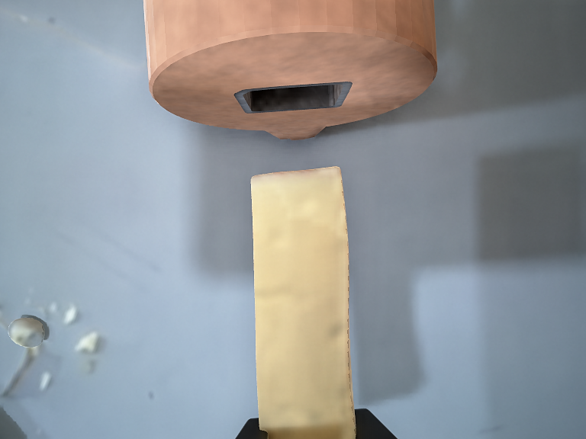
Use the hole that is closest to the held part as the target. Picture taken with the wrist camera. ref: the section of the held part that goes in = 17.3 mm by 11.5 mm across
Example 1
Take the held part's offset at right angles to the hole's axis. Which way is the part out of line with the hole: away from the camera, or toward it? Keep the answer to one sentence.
It is out of line toward the camera.
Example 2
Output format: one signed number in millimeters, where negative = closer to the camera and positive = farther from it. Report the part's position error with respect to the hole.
-10.1
